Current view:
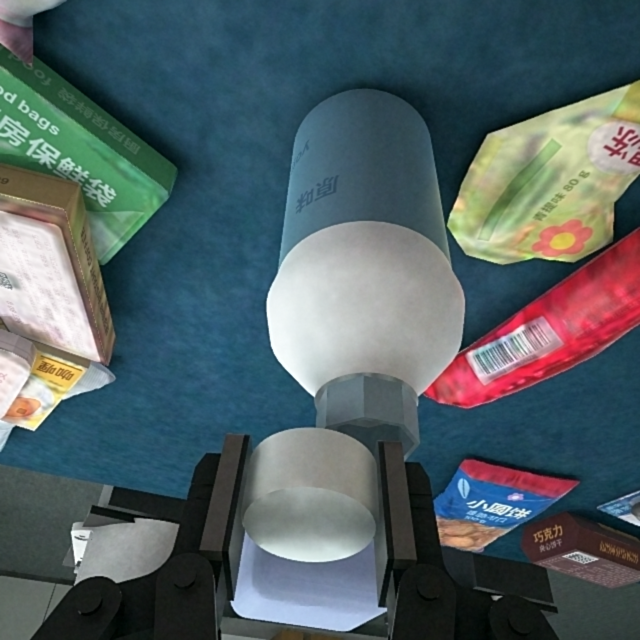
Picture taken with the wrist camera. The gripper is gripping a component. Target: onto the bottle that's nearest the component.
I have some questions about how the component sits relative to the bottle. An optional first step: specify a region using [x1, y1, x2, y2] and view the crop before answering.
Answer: [140, 250, 530, 640]
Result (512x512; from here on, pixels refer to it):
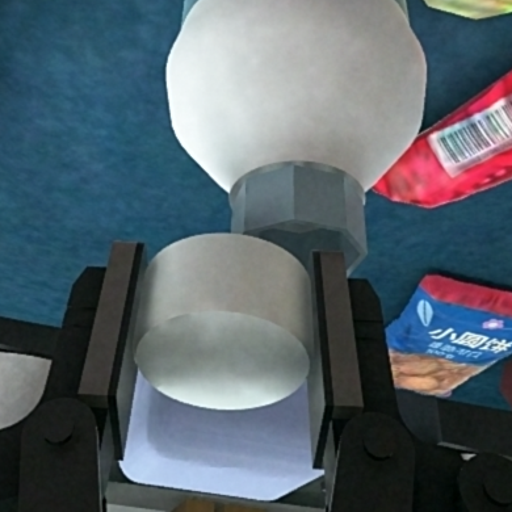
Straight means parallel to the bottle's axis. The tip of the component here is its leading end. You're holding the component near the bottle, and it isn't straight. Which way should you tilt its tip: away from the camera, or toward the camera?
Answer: toward
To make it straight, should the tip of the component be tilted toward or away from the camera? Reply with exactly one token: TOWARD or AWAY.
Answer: TOWARD
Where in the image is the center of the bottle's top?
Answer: [297, 255]
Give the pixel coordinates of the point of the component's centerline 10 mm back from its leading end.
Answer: [224, 330]
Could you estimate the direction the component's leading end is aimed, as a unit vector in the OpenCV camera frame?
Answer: [0.05, -0.61, 0.79]
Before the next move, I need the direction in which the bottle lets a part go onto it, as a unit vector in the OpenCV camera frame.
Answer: [0.04, -0.75, 0.66]
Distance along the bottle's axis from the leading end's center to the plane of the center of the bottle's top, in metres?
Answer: 0.0090 m
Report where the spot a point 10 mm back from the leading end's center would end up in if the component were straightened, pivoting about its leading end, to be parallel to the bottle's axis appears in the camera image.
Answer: [224, 334]
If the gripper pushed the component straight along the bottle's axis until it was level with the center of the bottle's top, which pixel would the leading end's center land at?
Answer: [229, 251]
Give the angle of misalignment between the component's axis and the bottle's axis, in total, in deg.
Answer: 11
